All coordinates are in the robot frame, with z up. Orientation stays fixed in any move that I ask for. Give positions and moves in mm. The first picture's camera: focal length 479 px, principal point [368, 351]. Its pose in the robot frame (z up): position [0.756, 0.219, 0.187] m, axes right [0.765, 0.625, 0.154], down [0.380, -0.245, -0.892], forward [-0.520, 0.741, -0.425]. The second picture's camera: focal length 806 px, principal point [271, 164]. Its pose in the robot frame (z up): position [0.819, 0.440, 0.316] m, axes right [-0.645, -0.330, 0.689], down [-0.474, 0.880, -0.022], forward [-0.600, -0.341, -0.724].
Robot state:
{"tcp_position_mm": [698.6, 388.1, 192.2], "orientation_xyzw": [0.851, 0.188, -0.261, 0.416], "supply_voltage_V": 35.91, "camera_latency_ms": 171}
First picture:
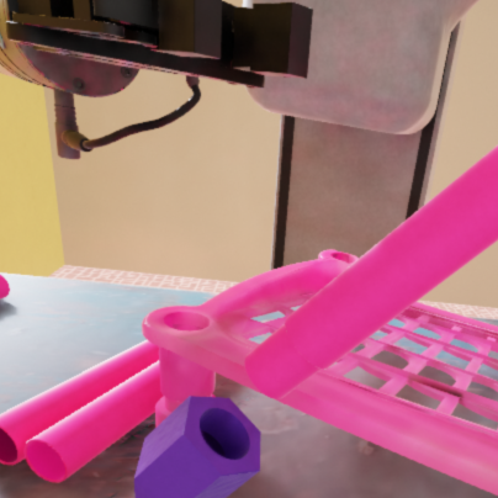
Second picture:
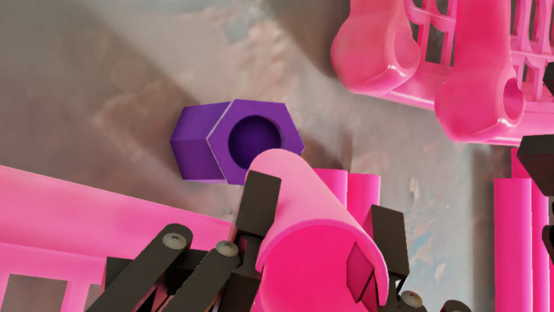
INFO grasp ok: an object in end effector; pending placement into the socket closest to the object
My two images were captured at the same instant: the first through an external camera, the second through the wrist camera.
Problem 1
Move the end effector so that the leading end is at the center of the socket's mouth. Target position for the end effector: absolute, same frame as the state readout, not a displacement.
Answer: [697.1, 371.1, 170.8]

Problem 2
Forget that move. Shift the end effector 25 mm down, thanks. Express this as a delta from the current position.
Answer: [0.0, 0.0, -25.0]

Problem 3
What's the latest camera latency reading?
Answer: 171 ms
